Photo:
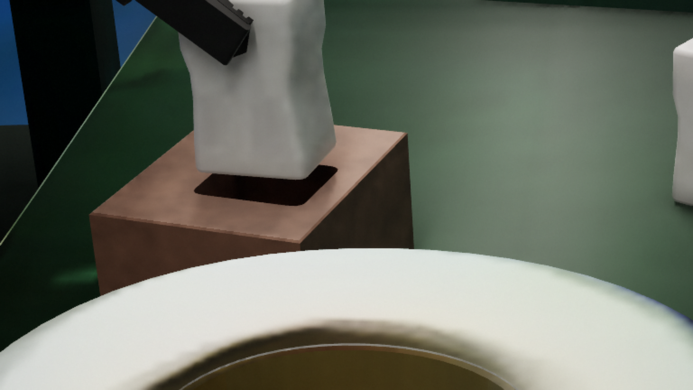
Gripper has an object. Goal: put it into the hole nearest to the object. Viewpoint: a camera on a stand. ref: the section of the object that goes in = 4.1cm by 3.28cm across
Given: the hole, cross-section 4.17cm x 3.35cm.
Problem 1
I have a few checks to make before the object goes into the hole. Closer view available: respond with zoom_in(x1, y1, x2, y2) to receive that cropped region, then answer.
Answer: zoom_in(90, 0, 400, 310)
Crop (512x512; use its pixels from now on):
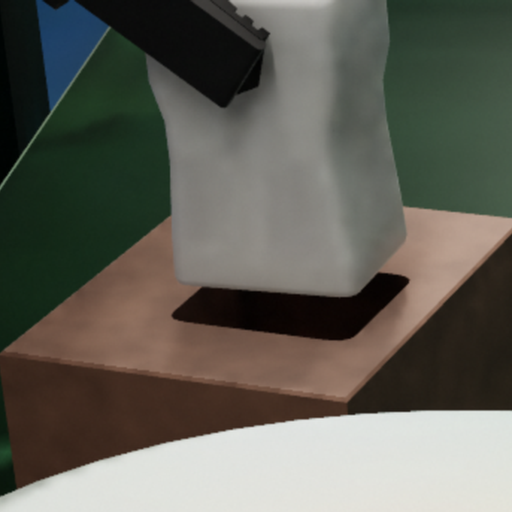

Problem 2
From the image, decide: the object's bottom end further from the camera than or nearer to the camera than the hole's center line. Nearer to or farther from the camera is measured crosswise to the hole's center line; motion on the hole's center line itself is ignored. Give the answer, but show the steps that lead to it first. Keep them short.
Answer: Leading end at [292, 263], hole at [291, 297]
Gap along the axis ≈ 7.0 mm
Pushed straight in, it lands at [295, 294]
Its miss has a component of 2.8 px further from the camera
Scale that way ≈ 1.97 px/mm
Offset = 2.8 / 1.97 = 1.4 mm
Final answer: further

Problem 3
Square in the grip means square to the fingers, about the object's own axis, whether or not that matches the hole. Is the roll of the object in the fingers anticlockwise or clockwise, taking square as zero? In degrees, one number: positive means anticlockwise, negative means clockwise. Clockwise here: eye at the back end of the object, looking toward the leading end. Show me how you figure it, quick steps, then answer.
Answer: Across its leading end, its midline runs from [203, 257] to [384, 270]
Square in the fingers, that would run from [205, 255] to [382, 271]
So it's rolled about 2° anticlockwise
Final answer: 2

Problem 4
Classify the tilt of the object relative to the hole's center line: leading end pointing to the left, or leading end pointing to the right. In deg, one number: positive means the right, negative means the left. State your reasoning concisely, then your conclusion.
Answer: Leading end at [292, 263]
50 mm back along its center line: [267, 33]
If it were straight, that would be at [271, 34]
The difference has a component of 3.9 px to the left
At about 5.02 px/mm, that's 3.9 / 5.02 = 0.8 mm
Its back end leans asin(0.8 / 50) = 1° that way, so its leading end points to the right
Final answer: 1

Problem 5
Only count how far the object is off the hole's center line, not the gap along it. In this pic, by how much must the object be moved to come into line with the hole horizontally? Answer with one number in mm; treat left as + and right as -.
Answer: +1.0 mm

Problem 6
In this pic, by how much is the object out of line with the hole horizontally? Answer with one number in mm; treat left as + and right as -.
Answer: -1.0 mm

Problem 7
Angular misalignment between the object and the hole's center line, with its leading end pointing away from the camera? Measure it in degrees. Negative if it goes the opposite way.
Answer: -1

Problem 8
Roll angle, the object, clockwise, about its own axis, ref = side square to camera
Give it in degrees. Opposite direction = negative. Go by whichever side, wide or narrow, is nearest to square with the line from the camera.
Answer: 25

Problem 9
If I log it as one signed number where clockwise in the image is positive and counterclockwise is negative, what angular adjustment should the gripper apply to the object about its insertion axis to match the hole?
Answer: 3°

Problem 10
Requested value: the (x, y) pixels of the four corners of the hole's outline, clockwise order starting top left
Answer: [164, 319], [238, 255], [415, 276], [348, 342]

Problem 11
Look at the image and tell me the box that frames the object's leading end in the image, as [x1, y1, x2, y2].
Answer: [171, 227, 411, 301]

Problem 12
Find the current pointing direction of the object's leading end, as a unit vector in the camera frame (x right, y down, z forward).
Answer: [0.08, 0.91, 0.41]
